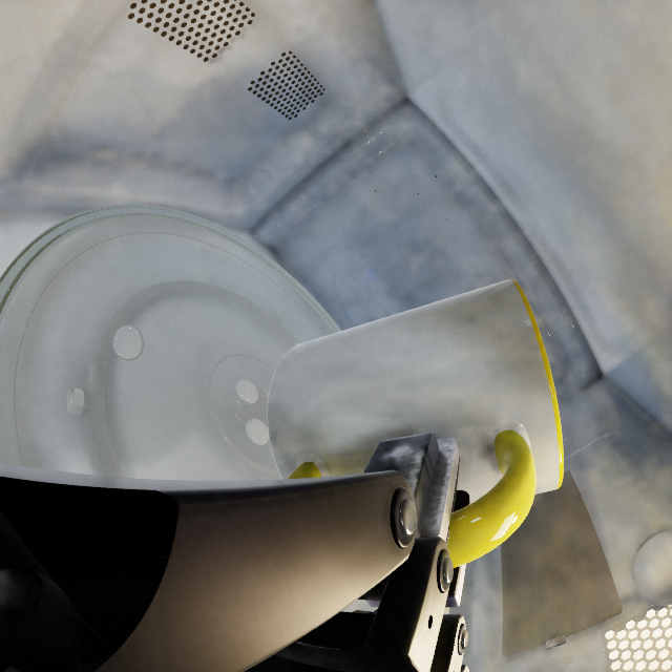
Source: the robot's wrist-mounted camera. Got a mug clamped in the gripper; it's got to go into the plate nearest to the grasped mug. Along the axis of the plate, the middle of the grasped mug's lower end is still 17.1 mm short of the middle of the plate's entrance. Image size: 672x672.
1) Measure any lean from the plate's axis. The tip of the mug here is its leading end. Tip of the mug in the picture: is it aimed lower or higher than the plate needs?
higher
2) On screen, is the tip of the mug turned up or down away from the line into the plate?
up
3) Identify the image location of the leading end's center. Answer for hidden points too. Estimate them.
(322, 428)
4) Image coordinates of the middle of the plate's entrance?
(275, 403)
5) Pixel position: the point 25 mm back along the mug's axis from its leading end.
(371, 420)
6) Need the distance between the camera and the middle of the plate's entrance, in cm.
17.2 cm
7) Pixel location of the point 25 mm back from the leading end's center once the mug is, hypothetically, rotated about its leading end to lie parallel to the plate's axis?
(365, 404)
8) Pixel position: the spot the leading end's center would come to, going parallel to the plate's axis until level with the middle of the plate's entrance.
(296, 443)
